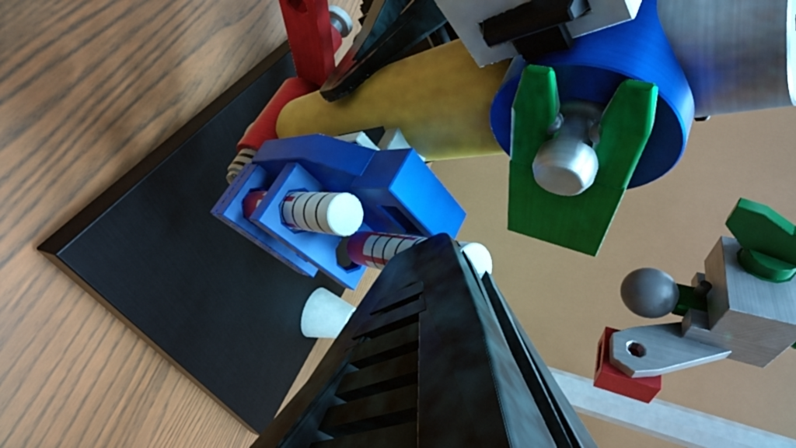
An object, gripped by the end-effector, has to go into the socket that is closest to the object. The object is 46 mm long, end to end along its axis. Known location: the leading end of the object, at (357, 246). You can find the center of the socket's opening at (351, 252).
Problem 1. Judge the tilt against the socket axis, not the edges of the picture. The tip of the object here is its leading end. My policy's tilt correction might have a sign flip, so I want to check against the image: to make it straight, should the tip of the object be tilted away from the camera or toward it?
The tip should be tilted toward the camera.

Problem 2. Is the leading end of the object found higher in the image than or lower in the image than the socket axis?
Higher

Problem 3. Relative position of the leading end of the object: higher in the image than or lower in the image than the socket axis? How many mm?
2 mm higher

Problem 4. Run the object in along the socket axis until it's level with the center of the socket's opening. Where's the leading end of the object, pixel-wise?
(353, 246)

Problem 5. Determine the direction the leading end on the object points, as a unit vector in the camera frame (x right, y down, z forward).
[-0.53, -0.04, 0.84]

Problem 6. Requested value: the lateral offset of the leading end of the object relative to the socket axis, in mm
2
